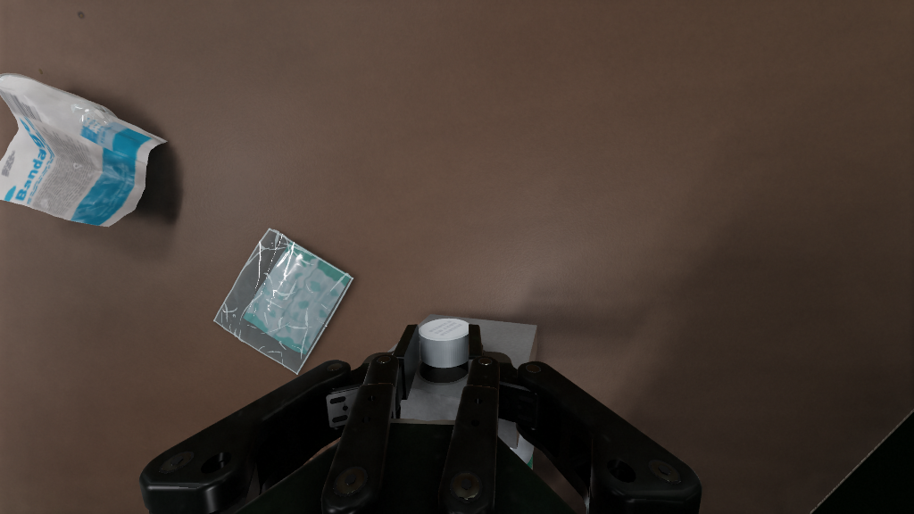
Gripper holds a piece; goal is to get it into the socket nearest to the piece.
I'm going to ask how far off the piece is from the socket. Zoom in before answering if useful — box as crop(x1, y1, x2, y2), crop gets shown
crop(380, 290, 500, 410)
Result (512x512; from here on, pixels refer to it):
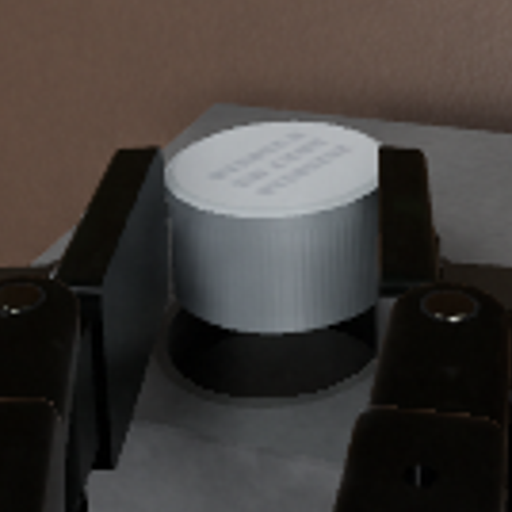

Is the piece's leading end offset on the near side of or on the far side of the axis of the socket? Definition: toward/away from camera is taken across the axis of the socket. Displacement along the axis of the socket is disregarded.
near side

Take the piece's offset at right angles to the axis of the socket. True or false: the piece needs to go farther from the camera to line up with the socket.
True

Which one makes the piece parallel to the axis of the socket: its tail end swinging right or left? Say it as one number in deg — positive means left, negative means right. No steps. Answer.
1

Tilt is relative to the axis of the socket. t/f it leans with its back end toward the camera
false

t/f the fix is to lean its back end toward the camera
true

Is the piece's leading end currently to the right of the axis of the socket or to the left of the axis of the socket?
right
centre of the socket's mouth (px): (277, 327)
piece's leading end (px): (284, 272)
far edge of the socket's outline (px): (273, 269)
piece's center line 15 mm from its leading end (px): (278, 166)
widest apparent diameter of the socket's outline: 222 px
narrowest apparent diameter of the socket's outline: 128 px
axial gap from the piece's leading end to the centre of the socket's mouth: 10.1 mm
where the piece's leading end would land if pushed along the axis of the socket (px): (289, 340)
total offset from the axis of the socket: 3.5 mm
